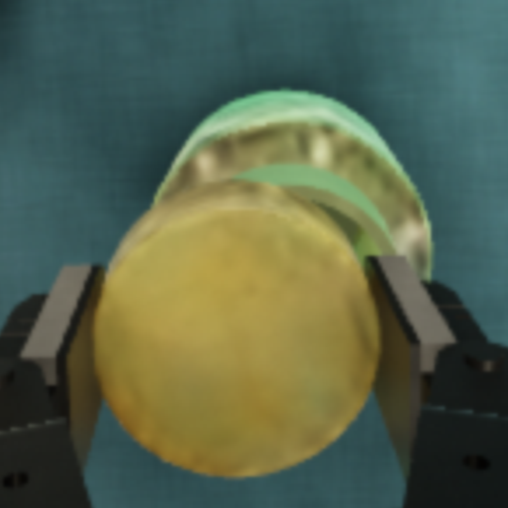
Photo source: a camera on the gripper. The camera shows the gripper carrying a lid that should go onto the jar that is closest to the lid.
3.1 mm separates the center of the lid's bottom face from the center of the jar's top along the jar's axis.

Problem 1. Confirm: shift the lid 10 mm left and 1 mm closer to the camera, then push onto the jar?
Not yet. That move goes the wrong way. Swing the lid's rear end 4° left, pivoting on its leading end. Move the lid 10 mm right and 1 mm closer to the camera. Then slide it straight on.

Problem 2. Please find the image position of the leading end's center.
(235, 306)

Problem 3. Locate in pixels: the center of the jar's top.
(288, 296)

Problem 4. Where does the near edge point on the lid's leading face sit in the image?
(238, 179)

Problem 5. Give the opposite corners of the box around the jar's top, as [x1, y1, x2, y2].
[172, 183, 405, 404]

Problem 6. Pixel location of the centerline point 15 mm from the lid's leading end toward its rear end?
(236, 348)

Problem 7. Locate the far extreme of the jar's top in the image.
(284, 404)

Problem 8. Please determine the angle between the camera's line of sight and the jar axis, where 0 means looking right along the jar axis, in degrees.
25°

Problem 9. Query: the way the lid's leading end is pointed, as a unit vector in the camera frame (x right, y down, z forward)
[-0.02, -0.15, 0.99]

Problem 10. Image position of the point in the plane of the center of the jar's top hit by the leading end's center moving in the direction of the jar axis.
(235, 298)

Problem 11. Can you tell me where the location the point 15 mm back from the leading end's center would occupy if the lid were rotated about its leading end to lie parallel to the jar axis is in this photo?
(230, 347)

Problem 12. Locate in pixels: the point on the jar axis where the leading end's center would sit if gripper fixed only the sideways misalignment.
(288, 303)
